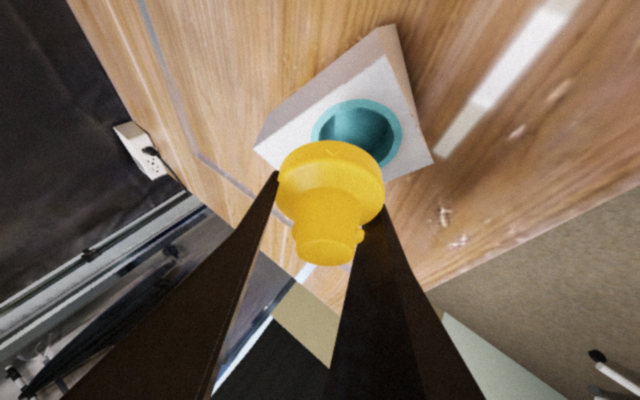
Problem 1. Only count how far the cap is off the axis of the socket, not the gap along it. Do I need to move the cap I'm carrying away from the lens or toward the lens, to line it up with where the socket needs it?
I need to move it away from the lens.

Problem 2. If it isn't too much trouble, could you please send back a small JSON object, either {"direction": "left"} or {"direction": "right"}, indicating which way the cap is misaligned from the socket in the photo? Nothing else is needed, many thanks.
{"direction": "left"}

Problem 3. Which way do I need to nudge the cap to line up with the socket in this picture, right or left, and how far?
Right, 11.6 mm

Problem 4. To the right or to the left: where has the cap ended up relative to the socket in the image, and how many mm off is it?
To the left, 11.6 mm
